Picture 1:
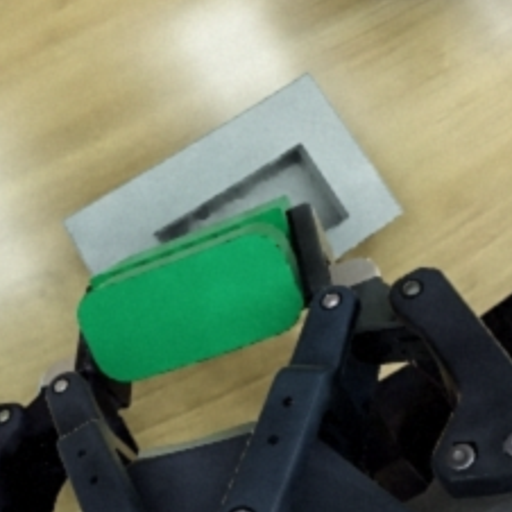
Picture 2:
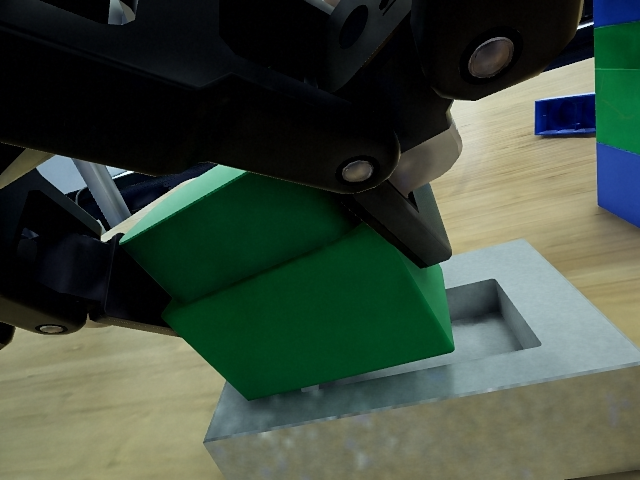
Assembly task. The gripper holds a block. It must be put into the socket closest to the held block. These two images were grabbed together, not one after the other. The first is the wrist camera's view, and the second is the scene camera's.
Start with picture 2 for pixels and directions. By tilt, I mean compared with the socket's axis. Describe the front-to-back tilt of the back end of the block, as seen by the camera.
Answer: Leaning toward the camera

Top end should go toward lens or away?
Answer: away

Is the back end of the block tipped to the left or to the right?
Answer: left

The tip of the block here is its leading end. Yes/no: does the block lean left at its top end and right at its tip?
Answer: yes

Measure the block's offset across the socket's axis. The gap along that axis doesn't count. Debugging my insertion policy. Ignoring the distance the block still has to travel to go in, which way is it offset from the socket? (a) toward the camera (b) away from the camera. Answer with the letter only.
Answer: a

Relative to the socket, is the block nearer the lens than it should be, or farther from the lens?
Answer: Nearer

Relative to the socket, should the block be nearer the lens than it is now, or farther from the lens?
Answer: Farther

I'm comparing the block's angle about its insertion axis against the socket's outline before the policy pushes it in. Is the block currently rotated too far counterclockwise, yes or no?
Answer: No.

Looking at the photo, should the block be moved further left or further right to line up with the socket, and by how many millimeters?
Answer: Further right, 18.2 mm
